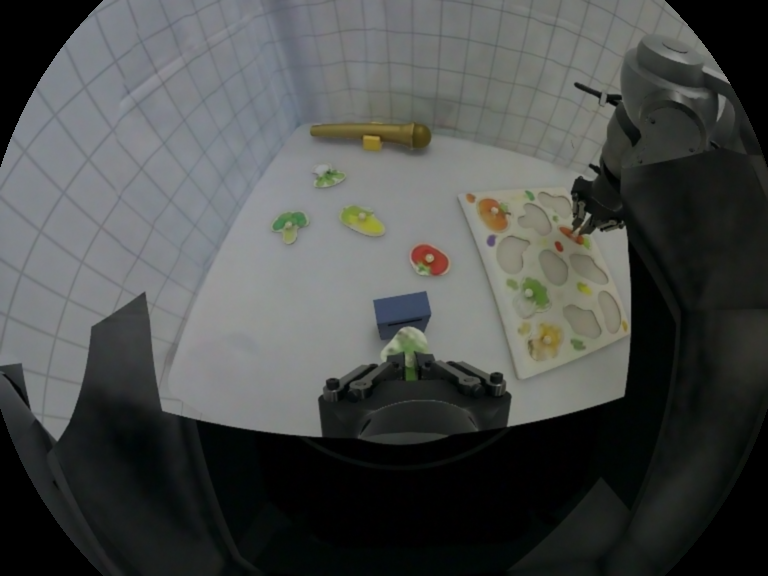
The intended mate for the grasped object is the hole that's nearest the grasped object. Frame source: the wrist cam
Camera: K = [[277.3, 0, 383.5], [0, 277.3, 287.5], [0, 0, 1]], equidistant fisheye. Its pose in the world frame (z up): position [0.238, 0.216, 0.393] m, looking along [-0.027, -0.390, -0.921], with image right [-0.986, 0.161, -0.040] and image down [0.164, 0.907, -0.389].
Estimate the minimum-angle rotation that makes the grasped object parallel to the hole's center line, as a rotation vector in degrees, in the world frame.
[-21, 0, 6]

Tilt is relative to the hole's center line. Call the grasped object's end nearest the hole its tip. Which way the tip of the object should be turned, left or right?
It should be turned to the left.

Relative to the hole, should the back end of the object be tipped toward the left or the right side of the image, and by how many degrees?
Toward the right side, 4 degrees

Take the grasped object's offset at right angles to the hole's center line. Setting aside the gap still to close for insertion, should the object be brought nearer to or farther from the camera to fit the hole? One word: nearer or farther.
farther

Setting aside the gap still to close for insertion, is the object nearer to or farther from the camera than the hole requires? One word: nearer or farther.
nearer

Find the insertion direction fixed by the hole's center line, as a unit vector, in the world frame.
[0.00, -1.00, 0.00]

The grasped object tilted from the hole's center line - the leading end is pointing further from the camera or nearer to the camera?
Further

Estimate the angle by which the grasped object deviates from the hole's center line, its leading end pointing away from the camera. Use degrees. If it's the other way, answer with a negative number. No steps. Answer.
22

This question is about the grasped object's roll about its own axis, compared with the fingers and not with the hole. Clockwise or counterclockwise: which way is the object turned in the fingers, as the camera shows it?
counterclockwise

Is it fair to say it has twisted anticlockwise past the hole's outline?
Yes

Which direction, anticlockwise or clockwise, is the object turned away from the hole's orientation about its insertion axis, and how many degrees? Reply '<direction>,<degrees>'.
anticlockwise,8

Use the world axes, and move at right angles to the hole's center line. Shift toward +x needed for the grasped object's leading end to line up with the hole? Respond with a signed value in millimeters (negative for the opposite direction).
-1.0

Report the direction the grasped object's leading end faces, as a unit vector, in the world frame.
[-0.10, -0.93, -0.36]

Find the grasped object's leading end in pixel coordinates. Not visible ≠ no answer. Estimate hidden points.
(406, 327)

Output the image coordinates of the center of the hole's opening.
(404, 322)

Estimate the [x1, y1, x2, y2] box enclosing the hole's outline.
[387, 318, 422, 326]

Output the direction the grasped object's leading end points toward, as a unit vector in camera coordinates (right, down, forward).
[-0.04, -0.72, 0.70]

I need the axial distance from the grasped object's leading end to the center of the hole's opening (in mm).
10.6 mm

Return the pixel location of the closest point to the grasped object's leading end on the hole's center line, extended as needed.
(406, 332)

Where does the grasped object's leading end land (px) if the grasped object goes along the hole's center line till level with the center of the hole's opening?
(404, 317)
